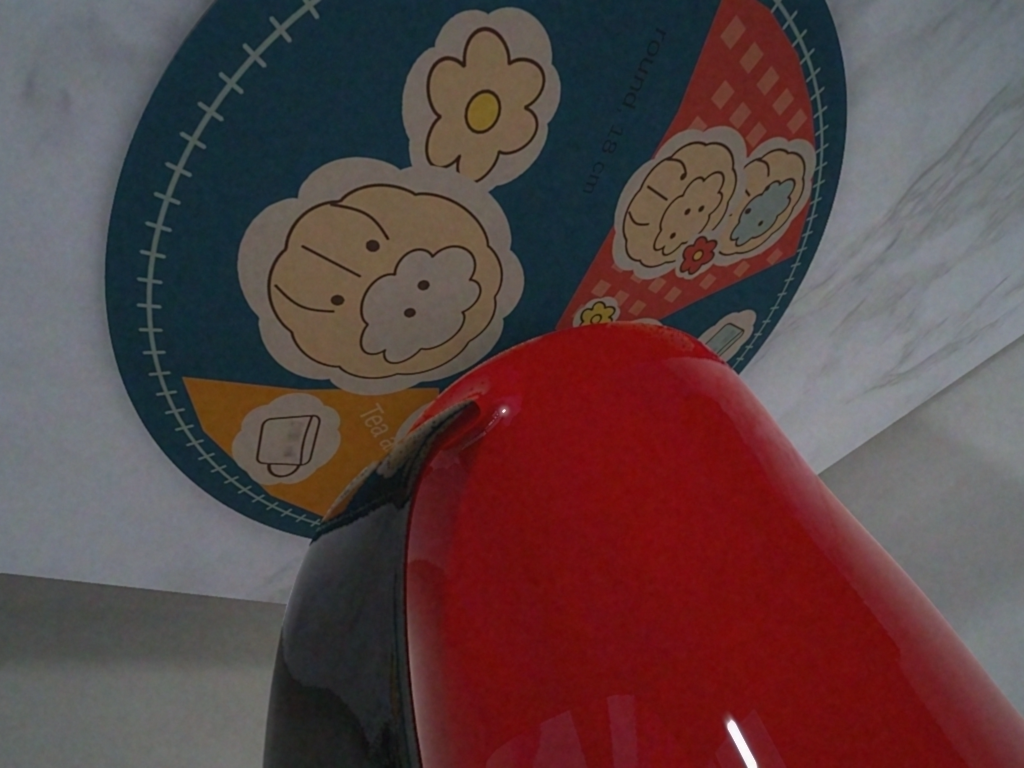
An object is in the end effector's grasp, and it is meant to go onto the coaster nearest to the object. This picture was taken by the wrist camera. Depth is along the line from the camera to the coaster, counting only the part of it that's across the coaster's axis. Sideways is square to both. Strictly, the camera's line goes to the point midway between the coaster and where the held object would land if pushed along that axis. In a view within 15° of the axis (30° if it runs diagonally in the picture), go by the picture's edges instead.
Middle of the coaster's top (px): (539, 340)
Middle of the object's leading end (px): (557, 443)
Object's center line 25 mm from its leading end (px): (598, 535)
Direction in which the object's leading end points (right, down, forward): [-0.30, -0.72, 0.63]
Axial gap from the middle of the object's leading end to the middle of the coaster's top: 25.6 mm
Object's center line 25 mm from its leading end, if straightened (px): (607, 529)
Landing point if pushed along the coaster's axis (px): (517, 375)
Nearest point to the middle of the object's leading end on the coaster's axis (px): (584, 407)
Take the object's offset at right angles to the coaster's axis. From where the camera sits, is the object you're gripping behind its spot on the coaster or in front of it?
Behind
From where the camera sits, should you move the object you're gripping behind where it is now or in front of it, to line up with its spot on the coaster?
In front
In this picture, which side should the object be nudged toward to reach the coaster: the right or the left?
It should be nudged toward the right.
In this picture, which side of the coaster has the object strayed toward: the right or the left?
It has strayed toward the left.
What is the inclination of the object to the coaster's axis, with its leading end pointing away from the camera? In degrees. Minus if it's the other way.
-1
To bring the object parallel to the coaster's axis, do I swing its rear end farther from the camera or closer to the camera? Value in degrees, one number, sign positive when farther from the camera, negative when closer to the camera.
-1
